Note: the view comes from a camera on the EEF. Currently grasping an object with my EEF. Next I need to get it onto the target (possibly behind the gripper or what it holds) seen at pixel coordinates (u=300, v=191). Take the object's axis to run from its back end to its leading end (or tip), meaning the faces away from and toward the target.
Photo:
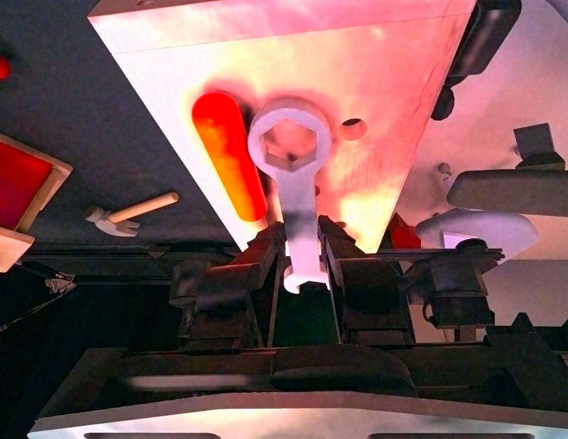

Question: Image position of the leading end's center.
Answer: (300,223)

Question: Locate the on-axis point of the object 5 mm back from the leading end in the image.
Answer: (300,229)

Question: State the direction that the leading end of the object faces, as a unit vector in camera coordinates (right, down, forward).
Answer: [0.01, -0.75, 0.66]

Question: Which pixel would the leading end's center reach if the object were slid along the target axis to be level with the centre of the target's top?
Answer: (300,201)

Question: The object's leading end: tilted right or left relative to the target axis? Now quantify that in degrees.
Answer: 0 degrees

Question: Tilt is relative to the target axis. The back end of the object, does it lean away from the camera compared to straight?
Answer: No

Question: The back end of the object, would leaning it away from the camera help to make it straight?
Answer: Yes

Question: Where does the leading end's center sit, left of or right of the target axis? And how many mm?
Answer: left, 0.5 mm

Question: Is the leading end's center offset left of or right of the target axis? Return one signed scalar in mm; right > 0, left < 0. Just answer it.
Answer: -0.5

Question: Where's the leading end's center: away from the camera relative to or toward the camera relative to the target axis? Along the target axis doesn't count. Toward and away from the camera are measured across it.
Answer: away

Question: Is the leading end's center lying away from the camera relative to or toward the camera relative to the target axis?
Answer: away
